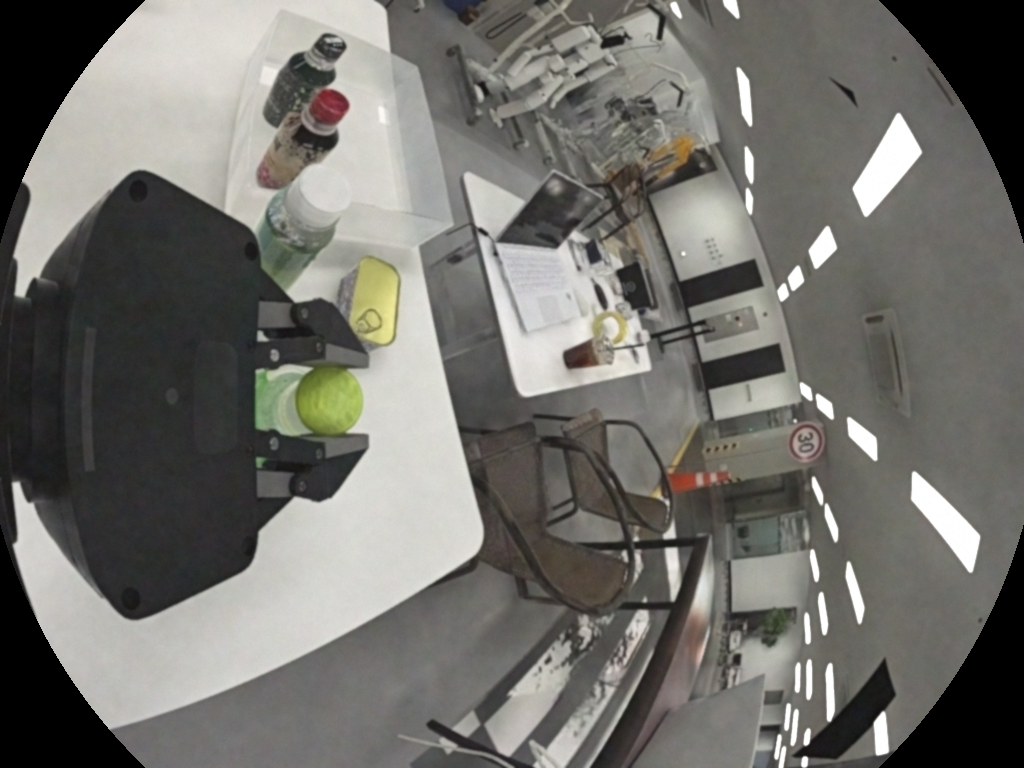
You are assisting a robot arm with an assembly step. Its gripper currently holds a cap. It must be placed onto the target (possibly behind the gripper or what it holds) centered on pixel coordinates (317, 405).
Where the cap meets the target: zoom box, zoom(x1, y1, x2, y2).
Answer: zoom(270, 350, 390, 470)
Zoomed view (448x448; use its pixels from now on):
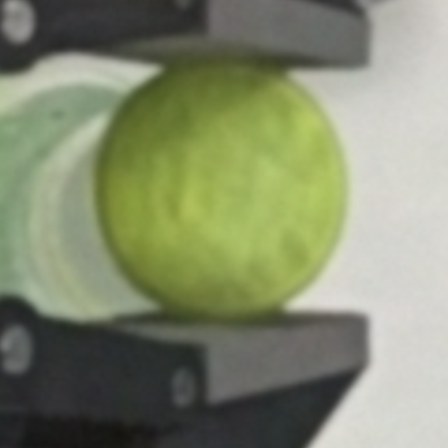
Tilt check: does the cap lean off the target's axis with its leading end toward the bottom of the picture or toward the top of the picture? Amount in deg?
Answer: Up, 2°
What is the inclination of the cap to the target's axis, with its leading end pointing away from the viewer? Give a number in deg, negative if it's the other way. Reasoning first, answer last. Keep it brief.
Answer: If it were straight, the cap would be seen about 27° from end-on
It's seen about 7° from end-on
Its rear end leans 27 - 7 = 20° toward the viewer, so its leading end points away from the viewer
Final answer: 20
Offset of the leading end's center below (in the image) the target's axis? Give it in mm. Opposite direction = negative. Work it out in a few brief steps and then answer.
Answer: Leading end at (212, 190), target at (178, 208)
Gap along the axis ≈ 11.8 mm
Pushed straight on, it lands at (175, 206)
Its miss has a component of 2.8 px toward the top of the picture
Scale that way ≈ 7.98 px/mm
Offset = 2.8 / 7.98 = 0.4 mm
Final answer: -0.4
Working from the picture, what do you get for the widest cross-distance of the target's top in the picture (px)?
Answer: 208 px
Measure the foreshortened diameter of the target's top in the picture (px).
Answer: 178 px
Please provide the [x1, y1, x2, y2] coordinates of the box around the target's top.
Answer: [83, 107, 265, 311]
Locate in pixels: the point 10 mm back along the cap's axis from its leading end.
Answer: (223, 188)
